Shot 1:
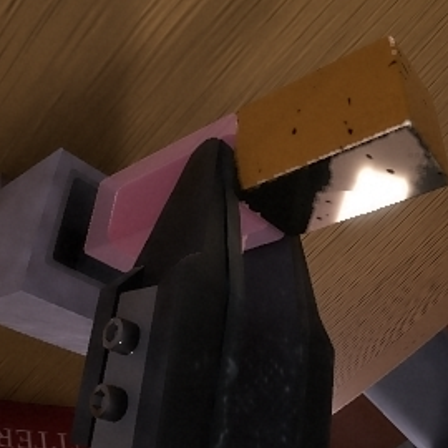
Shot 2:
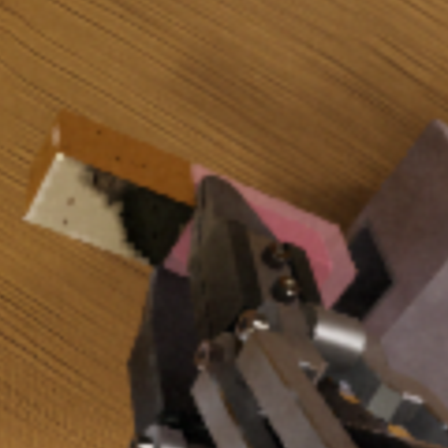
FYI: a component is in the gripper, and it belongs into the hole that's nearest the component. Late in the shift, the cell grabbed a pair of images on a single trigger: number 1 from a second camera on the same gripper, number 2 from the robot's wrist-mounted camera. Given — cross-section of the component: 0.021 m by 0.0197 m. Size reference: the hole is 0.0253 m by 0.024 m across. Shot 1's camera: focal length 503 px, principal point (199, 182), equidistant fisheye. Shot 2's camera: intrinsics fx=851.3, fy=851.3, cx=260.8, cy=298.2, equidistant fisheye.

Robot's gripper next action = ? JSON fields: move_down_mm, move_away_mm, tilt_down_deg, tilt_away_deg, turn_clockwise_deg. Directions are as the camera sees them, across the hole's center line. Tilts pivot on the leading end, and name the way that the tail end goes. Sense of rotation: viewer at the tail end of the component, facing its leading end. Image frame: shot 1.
{"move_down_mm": -1.4, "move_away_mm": 0.6, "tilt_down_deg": 0, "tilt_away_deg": -1, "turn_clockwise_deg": 0}
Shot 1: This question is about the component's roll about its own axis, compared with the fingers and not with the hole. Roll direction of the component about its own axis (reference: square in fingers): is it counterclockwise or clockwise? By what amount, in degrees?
0 degrees
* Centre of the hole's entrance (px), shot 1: (98, 234)
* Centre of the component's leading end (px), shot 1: (120, 231)
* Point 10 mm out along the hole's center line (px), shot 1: (121, 225)
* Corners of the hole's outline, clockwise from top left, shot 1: (74, 175), (139, 213), (124, 292), (51, 259)
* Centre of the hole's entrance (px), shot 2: (353, 284)
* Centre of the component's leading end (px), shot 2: (328, 275)
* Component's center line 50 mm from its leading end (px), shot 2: (160, 208)
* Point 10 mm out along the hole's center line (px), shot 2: (324, 272)
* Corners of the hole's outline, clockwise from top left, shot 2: (366, 224), (392, 282), (339, 346), (318, 285)
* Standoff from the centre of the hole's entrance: 9 mm
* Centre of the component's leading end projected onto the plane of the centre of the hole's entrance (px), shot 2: (356, 286)
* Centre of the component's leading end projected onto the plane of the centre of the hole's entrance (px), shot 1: (99, 239)
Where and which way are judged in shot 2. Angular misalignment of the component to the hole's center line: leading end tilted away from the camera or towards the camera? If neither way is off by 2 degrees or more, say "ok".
ok
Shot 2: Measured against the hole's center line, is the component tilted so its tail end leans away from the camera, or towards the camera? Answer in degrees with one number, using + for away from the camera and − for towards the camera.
1
